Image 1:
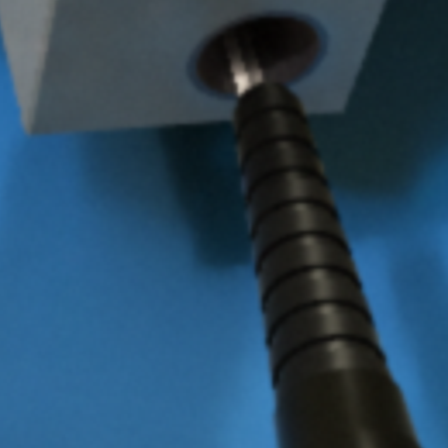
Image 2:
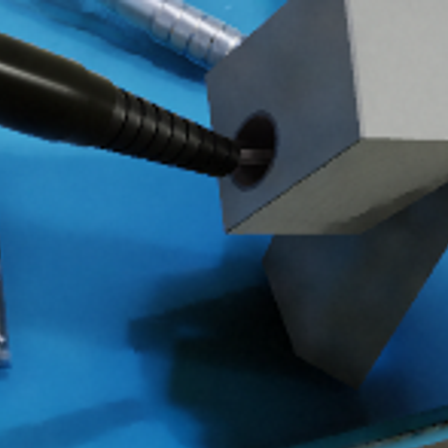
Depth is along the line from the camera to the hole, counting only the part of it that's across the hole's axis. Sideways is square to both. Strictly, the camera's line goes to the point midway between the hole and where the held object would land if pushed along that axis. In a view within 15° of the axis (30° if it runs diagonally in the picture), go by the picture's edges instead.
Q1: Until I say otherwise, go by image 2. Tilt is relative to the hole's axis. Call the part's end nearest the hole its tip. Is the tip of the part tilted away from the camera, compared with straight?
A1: Yes
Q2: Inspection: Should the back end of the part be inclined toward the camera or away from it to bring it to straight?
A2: The back end should be inclined 7° away from the camera.
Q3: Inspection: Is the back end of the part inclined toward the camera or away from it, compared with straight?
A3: The back end is inclined 7° toward the camera.
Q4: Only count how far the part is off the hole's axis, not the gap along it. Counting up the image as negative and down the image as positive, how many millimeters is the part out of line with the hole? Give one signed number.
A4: +1.6 mm
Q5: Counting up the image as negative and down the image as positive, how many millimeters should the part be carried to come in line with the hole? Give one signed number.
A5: -1.6 mm
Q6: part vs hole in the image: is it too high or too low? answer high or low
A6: low
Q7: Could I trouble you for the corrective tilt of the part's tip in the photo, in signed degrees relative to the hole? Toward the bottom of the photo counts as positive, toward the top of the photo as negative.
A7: -11°
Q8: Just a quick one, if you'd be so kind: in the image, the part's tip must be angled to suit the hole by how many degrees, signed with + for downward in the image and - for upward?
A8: -11°
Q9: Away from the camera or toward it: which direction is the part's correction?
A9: Toward the camera.
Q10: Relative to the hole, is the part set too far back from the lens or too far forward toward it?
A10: Too far back from the lens, 2.1 mm.
